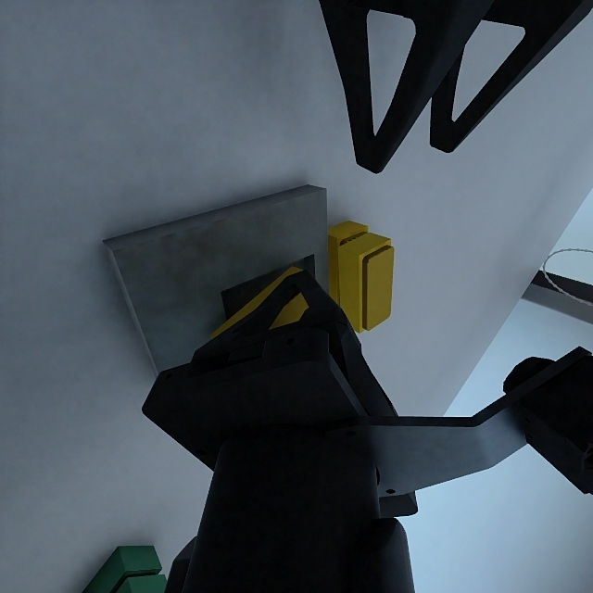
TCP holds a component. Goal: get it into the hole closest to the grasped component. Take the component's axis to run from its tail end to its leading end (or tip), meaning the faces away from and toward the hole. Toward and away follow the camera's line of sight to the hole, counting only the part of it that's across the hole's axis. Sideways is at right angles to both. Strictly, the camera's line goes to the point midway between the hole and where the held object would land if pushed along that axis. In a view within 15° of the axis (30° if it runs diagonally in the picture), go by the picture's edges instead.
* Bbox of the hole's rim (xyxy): [220, 253, 316, 343]
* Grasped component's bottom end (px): (265, 317)
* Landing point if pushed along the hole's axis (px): (259, 313)
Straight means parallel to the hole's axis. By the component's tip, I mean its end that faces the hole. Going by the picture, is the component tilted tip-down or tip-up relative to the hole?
tip-down
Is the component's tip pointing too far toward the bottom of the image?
Yes
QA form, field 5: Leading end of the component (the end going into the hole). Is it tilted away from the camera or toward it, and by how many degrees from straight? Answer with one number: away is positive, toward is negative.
11°
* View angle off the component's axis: 34 degrees
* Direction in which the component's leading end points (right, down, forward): [-0.53, -0.26, 0.81]
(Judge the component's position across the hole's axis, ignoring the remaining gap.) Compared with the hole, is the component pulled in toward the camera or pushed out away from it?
Pulled in
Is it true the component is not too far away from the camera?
Yes
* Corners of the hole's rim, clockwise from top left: (220, 291), (314, 253), (316, 300), (231, 343)
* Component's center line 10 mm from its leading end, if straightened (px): (275, 324)
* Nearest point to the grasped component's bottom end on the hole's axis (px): (280, 300)
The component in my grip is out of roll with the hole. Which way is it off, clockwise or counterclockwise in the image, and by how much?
Counterclockwise, by 20°.
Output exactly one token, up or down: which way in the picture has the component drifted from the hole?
down
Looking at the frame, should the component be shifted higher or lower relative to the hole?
Higher
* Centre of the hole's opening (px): (274, 296)
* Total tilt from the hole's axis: 11 degrees
